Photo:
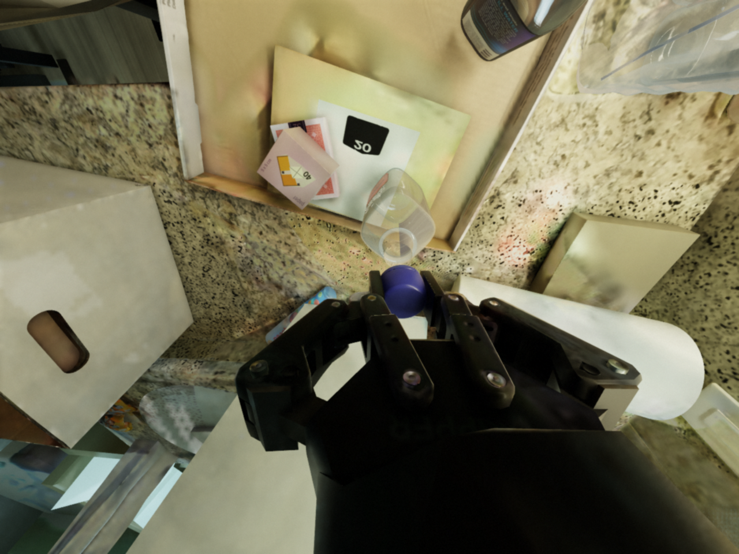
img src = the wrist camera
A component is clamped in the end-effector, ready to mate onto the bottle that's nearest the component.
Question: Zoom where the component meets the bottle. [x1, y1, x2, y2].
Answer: [340, 220, 440, 320]
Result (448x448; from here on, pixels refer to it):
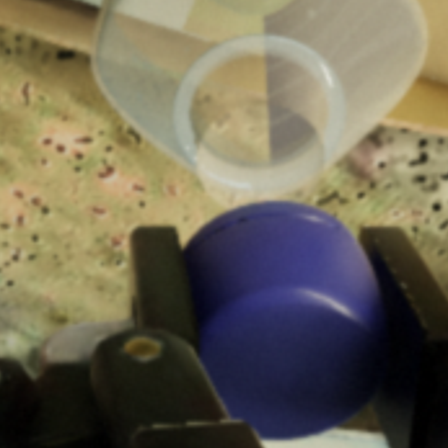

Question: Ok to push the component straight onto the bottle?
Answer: No. Swing the component's rear end 6 degrees to the left and 4 degrees toward the viewer, pivoting on its leading end. Then push it straight on.

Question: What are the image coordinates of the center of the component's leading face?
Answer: (267, 276)

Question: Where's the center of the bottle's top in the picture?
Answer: (260, 162)

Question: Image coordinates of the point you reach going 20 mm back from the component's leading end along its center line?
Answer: (285, 365)

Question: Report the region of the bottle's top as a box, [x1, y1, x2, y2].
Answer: [196, 104, 325, 216]

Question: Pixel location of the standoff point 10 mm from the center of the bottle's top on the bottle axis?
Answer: (261, 190)

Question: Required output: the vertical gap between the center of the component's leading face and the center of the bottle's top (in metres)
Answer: 0.036 m

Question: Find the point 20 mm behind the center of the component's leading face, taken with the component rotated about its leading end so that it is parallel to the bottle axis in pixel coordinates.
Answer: (271, 359)

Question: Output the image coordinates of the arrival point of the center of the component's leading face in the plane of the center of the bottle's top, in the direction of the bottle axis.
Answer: (262, 160)
